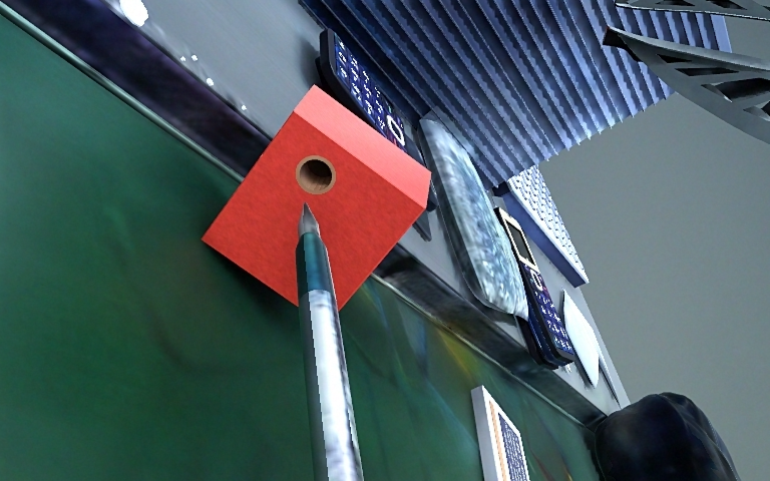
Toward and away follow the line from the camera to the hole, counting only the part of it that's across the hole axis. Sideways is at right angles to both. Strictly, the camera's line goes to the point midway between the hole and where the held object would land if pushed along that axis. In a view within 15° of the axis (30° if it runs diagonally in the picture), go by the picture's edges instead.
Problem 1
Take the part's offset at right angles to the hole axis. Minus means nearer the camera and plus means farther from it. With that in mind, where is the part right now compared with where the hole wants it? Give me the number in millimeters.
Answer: +6.4 mm
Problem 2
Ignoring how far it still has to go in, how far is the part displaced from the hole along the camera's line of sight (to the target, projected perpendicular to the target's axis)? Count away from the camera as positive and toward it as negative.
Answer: +6.4 mm
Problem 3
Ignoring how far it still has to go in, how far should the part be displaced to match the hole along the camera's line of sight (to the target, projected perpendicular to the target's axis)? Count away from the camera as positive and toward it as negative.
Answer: -6.4 mm
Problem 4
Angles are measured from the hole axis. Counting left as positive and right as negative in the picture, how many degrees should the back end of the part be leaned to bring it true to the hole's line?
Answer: 17°
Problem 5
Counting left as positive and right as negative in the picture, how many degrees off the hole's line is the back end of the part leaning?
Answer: -17°
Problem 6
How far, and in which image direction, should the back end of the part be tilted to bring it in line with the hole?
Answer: 17° to the left
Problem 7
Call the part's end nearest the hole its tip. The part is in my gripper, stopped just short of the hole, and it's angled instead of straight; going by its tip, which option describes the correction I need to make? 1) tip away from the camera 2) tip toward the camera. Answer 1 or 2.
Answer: 1
